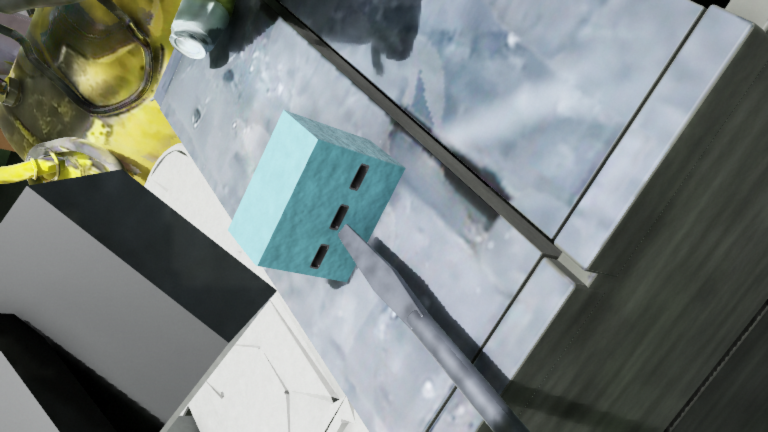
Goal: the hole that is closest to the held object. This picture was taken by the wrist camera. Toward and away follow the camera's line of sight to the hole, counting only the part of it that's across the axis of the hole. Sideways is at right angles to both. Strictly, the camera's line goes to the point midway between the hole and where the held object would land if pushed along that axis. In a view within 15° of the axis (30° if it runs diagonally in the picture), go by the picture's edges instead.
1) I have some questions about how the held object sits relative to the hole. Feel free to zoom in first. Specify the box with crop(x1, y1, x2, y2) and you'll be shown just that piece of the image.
crop(290, 170, 390, 270)
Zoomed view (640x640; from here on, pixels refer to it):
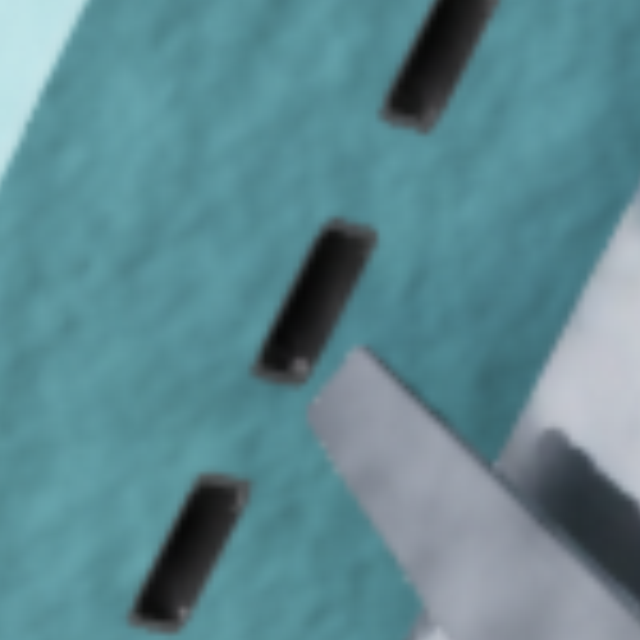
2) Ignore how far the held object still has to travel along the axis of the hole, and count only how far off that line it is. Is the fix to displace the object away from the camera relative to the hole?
No
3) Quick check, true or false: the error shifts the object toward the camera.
False
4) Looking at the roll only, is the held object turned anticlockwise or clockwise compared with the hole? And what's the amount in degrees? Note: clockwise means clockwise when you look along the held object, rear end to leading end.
13 degrees clockwise
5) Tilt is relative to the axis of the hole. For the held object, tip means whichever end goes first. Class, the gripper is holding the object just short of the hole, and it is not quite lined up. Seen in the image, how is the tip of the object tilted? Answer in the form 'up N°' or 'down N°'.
up 4°
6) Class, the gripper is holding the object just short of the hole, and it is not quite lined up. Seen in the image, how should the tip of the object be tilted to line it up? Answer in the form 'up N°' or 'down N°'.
down 4°
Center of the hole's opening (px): [315, 303]
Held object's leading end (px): [334, 380]
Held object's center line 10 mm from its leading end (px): [421, 484]
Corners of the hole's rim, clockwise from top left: [324, 227], [374, 241], [306, 378], [255, 366]
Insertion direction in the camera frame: [-0.52, -0.47, 0.71]
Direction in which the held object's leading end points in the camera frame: [-0.48, -0.51, 0.71]
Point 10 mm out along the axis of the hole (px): [410, 395]
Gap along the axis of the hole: 3 mm
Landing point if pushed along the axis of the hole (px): [308, 354]
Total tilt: 4 degrees
